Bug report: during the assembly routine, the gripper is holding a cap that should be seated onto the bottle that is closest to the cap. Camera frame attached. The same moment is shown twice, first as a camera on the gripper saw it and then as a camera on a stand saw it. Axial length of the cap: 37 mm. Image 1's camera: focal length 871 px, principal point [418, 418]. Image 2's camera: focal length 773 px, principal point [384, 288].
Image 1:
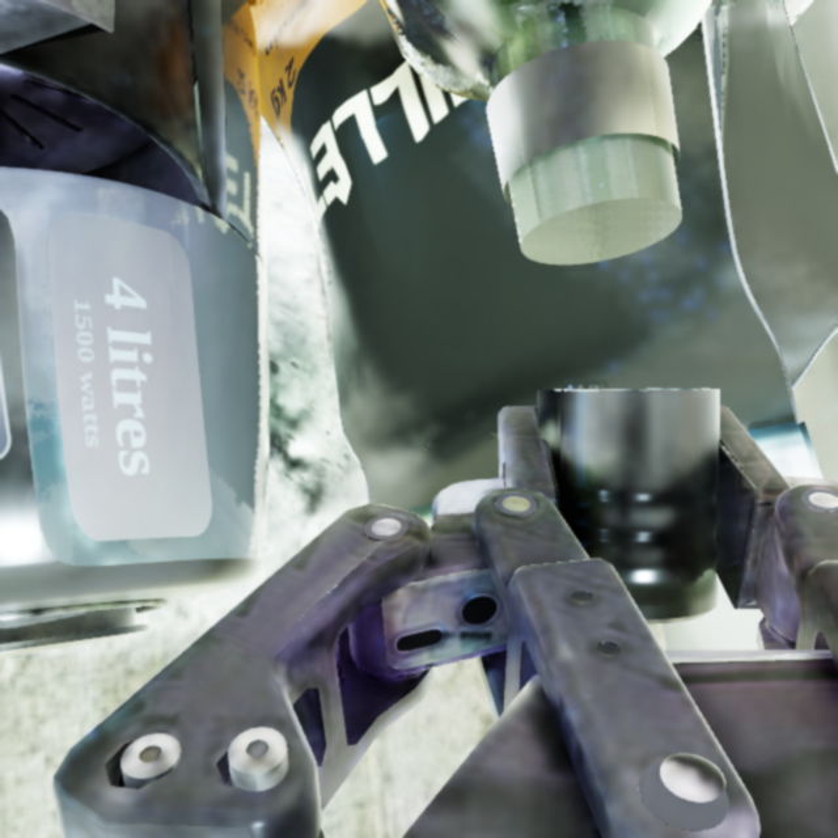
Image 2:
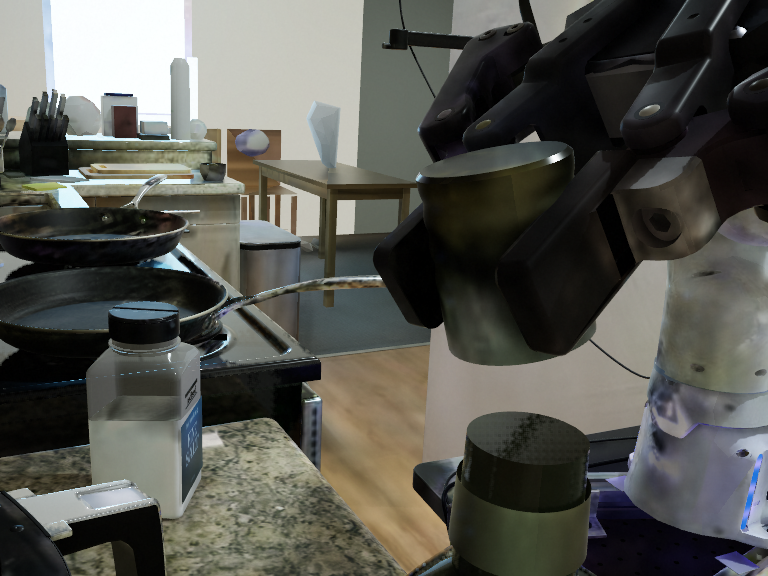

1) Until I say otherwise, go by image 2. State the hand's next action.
Swing the cap's back end 14 degrees right and 6 degrees away from the camera, pivoting on its leading end. Shift the cap 4 mm right and 7 mm away from the camera. Then push it straight on.

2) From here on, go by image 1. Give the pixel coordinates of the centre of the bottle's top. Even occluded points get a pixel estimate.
[600, 234]

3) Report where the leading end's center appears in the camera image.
[626, 389]

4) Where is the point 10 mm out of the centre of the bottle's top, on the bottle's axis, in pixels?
[609, 289]

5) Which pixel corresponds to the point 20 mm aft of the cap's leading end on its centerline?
[626, 503]

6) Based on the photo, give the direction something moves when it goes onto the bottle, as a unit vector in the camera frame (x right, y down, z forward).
[-0.12, -0.97, 0.19]

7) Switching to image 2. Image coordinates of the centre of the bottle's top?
[527, 436]

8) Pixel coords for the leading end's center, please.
[520, 333]

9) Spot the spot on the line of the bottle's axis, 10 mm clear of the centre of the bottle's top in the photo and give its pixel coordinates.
[532, 394]

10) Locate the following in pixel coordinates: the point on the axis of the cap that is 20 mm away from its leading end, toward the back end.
[505, 243]

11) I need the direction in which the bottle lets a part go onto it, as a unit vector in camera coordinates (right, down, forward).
[-0.05, 0.97, 0.25]

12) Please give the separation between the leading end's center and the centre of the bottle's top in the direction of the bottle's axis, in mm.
26

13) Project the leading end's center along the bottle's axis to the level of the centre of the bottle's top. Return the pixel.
[509, 447]

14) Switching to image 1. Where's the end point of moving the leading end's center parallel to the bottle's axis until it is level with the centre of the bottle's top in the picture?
[602, 250]
